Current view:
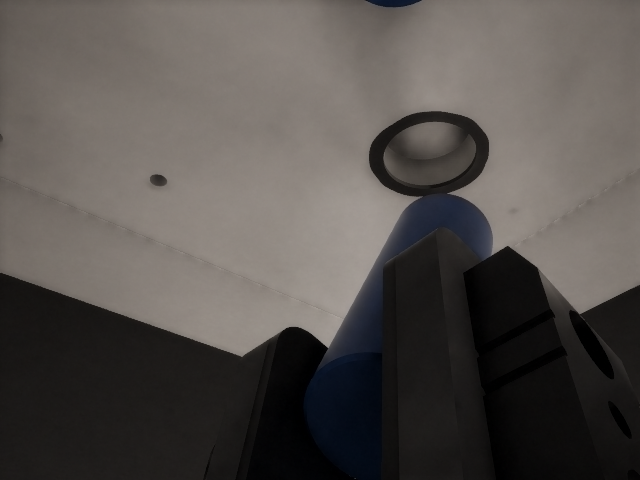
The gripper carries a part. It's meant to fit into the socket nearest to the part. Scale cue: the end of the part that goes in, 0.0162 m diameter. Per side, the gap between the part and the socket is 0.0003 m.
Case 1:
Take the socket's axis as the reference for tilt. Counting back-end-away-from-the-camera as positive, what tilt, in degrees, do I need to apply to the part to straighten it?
31 degrees

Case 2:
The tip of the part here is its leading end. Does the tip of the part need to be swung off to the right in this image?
No.

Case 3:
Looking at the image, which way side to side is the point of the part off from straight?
Right
